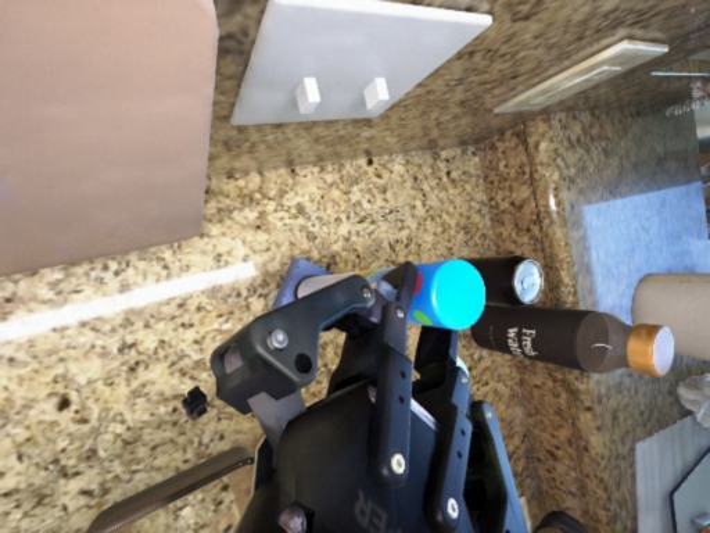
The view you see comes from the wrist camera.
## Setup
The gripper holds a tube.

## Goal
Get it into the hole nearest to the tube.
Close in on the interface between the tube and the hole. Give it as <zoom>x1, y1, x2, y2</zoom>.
<zoom>230, 220, 370, 360</zoom>
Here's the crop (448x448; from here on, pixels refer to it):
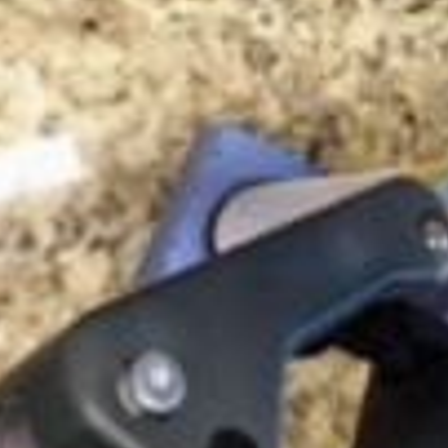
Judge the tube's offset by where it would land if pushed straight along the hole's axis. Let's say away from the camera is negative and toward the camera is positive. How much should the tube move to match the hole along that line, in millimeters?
-5 mm
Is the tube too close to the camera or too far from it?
Too close
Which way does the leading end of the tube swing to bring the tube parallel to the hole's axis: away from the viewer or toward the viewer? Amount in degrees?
Unclear from this view: probably between 17.0° toward and 12.0° away. A closer look or another angle would help.
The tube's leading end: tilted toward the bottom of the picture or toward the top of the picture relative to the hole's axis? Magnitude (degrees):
Hard to tell from this view: probably between 4.0° up and 26.0° down. I'd look again from closer, or from another side.
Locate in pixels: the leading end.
[263, 236]
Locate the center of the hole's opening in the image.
[264, 240]
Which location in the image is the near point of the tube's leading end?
[214, 228]
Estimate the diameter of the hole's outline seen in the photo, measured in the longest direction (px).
117
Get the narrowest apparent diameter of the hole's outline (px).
110
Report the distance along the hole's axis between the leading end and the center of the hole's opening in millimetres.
Can't tell exactly from this far: roughly 0 to 34 mm. A closer look would settle it.
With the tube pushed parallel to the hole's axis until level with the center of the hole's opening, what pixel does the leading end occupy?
[252, 234]
